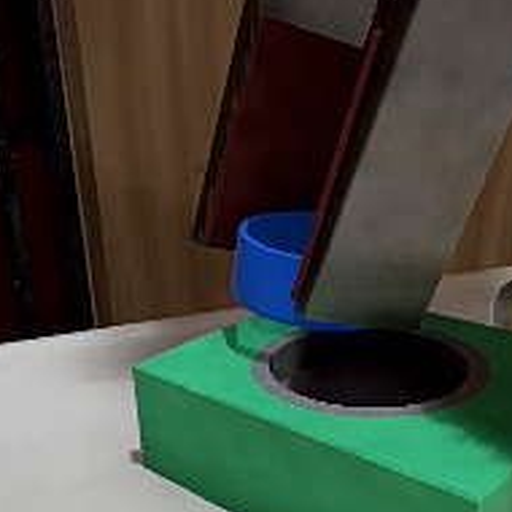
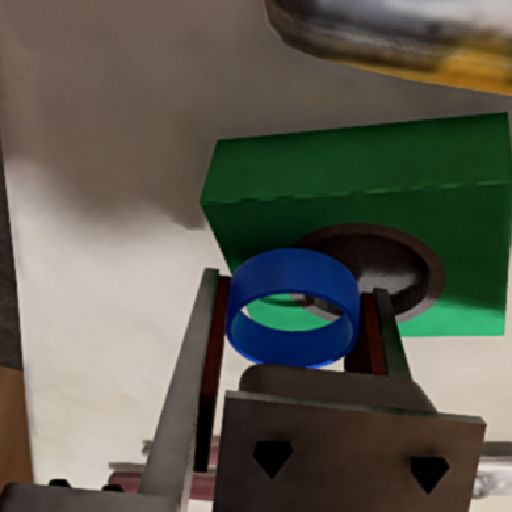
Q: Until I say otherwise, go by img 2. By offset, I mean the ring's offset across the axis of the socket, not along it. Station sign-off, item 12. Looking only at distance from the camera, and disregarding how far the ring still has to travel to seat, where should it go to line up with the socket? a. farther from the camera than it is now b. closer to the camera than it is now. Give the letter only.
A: a

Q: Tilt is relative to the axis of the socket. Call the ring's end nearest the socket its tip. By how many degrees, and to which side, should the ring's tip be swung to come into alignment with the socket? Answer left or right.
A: 6 degrees, right

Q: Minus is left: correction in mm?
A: 16.6 mm

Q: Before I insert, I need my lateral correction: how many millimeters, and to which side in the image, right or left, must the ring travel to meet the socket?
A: 16.6 mm, right

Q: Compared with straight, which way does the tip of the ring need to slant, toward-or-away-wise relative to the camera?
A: Toward the camera

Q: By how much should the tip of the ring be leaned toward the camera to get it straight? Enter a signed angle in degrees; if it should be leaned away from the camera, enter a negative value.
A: 4°
